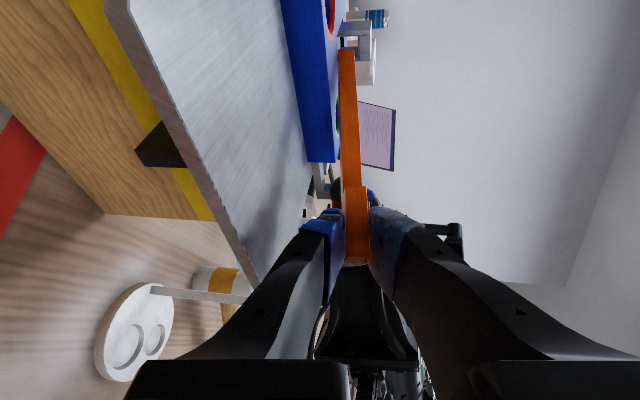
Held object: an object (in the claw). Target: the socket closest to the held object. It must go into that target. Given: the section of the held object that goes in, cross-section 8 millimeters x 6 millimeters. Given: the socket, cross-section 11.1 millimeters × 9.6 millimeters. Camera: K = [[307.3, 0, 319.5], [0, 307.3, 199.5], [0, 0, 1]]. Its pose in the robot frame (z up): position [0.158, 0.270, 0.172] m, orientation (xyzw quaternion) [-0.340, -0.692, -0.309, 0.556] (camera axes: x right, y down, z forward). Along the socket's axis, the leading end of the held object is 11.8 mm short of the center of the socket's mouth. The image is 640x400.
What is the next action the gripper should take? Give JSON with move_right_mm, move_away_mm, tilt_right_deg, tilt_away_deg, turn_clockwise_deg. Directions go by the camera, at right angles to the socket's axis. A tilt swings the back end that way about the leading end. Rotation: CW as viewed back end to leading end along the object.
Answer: {"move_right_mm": 0.1, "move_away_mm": 1.7, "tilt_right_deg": -14, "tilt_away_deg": -24, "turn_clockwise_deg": -8}

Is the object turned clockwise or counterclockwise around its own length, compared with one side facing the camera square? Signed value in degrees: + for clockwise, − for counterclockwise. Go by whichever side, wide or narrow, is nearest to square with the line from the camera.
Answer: +6

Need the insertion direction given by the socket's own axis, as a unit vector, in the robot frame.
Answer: [-0.99, 0.14, 0.00]

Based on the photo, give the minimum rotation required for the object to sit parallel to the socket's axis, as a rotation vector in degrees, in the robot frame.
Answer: [1, 6, -27]

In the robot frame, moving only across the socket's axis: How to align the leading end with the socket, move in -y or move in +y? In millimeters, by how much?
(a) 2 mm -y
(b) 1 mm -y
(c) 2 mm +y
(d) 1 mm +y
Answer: c

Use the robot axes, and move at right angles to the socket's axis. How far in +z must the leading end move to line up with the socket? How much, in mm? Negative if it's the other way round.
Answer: 0
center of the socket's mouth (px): (347, 46)
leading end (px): (345, 52)
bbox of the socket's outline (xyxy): [336, 36, 358, 56]
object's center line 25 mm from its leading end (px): (347, 95)
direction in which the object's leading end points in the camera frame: [0.00, -0.96, 0.29]
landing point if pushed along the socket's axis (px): (348, 43)
